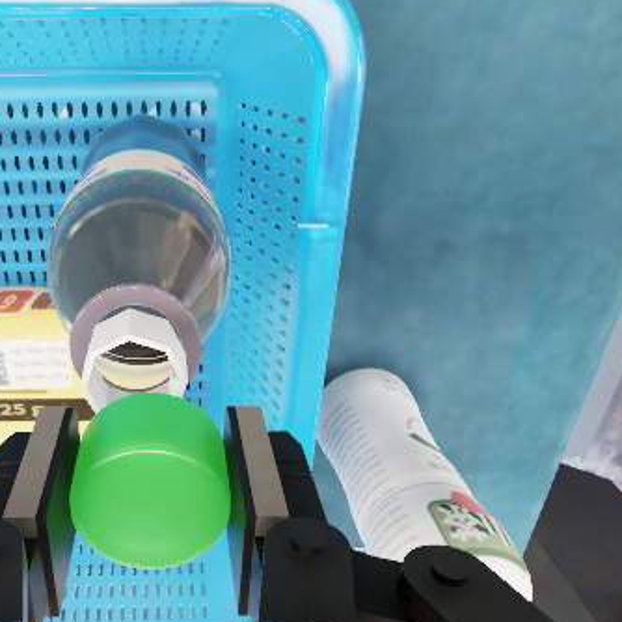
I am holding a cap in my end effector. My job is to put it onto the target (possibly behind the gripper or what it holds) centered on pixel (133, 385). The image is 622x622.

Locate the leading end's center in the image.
[152, 457]

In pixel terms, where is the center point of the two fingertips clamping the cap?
[151, 463]

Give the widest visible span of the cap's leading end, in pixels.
145 px

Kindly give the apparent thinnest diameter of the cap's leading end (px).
121 px

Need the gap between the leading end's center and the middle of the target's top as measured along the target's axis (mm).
22.1 mm

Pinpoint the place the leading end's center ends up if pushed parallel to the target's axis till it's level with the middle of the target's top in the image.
[152, 405]

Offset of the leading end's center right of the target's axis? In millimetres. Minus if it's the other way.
4.6

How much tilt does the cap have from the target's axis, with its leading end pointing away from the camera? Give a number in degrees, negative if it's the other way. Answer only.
0

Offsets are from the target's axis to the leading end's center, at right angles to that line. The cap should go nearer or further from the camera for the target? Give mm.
Nearer, 5.2 mm.

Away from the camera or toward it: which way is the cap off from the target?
away

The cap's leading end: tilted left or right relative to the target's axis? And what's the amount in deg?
Right, 1°

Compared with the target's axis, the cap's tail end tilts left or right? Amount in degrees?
Left, 1°

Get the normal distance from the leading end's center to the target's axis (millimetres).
6.9 mm
